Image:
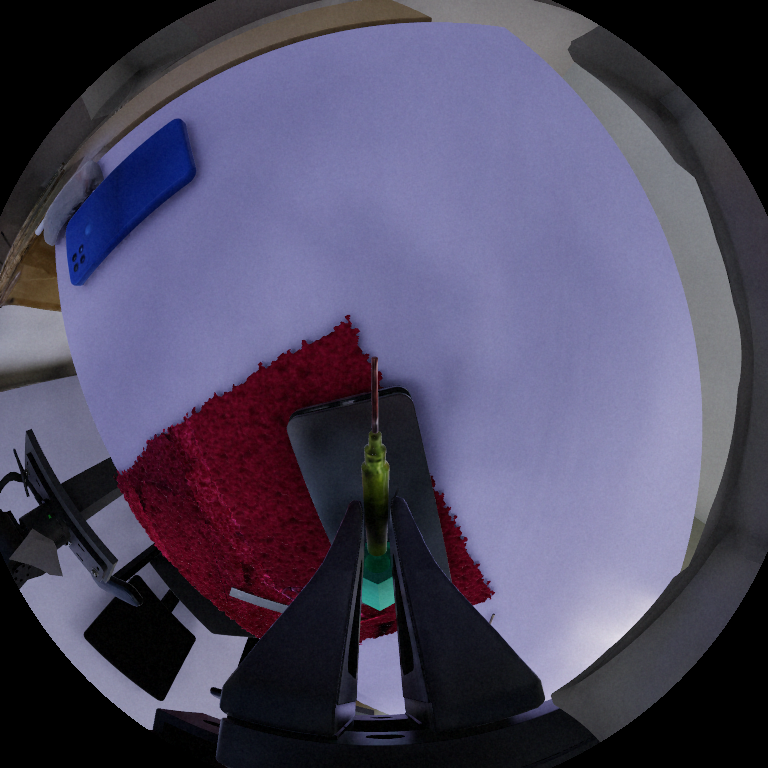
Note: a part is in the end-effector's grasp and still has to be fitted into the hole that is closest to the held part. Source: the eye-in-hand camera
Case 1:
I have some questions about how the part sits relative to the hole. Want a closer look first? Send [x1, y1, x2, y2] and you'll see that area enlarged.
[350, 480, 460, 590]
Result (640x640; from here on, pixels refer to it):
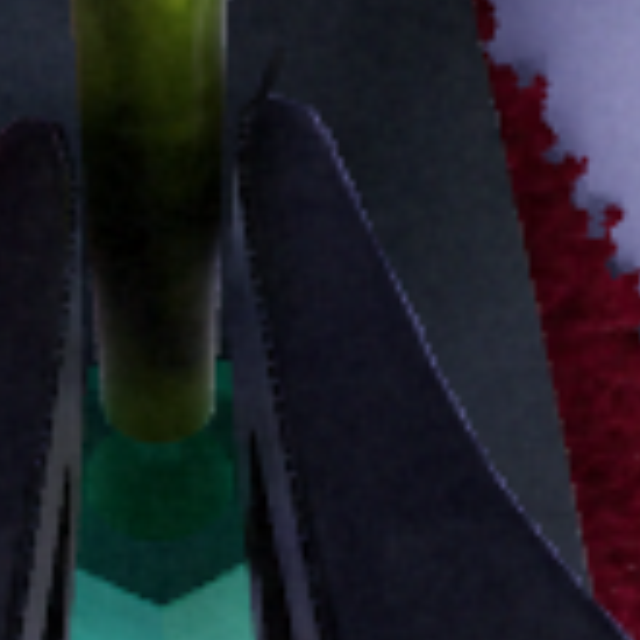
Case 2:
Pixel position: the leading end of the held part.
[158, 403]
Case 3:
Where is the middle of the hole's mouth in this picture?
[158, 479]
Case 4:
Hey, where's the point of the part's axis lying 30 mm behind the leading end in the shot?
[152, 134]
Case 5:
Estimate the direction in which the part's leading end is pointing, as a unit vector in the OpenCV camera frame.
[0.00, 0.91, 0.41]
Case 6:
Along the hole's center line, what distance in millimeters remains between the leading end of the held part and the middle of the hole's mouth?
2.3 mm
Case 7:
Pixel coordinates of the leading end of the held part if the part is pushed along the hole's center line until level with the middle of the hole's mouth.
[159, 416]
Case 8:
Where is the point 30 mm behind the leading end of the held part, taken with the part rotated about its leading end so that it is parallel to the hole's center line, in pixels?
[143, 175]
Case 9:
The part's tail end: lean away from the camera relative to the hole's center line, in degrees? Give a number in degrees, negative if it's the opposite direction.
+6
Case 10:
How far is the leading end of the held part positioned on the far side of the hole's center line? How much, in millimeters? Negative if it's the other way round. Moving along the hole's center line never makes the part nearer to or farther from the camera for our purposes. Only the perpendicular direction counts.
+5.3
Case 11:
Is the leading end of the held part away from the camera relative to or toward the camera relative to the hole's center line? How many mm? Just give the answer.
away, 5.3 mm
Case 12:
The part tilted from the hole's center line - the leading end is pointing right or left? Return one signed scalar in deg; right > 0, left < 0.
-1
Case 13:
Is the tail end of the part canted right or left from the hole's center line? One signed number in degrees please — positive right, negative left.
+1
